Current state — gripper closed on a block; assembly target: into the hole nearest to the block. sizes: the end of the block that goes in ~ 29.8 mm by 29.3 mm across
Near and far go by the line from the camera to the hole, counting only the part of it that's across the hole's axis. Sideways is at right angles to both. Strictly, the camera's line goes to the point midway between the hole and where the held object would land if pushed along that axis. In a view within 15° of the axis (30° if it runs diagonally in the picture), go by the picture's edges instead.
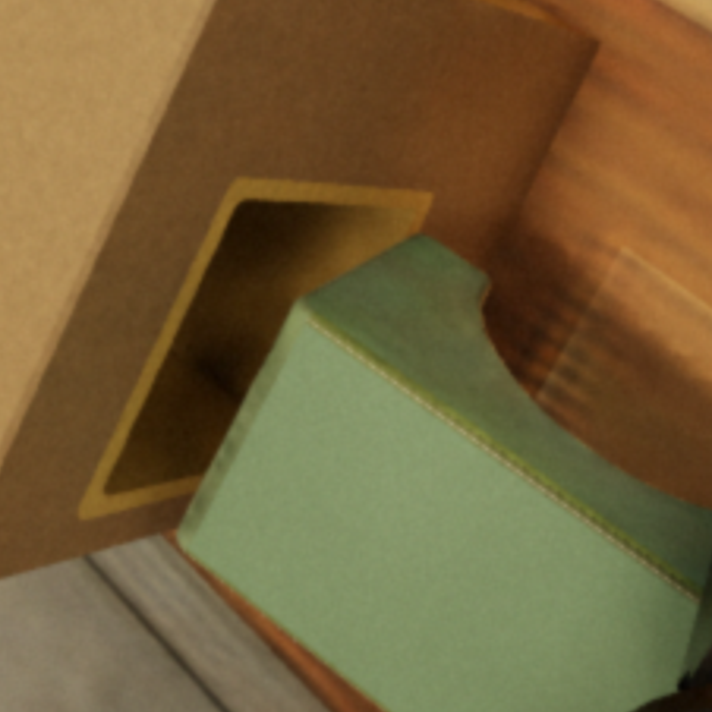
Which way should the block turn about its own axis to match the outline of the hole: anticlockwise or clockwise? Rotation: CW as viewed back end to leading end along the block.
Clockwise
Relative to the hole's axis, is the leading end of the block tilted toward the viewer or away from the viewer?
Toward
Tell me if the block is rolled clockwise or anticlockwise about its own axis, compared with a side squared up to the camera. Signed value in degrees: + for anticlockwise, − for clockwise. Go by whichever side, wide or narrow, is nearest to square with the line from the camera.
33
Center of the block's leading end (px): (301, 371)
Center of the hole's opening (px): (274, 338)
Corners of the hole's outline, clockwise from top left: (239, 198), (420, 206), (302, 450), (98, 498)
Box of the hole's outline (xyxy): [98, 198, 420, 498]
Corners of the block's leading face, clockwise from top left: (289, 297), (420, 225), (311, 429), (164, 540)
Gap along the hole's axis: 0.0050 m
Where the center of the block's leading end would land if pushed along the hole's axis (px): (269, 346)
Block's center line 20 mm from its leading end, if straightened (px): (443, 481)
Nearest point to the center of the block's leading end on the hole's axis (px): (306, 363)
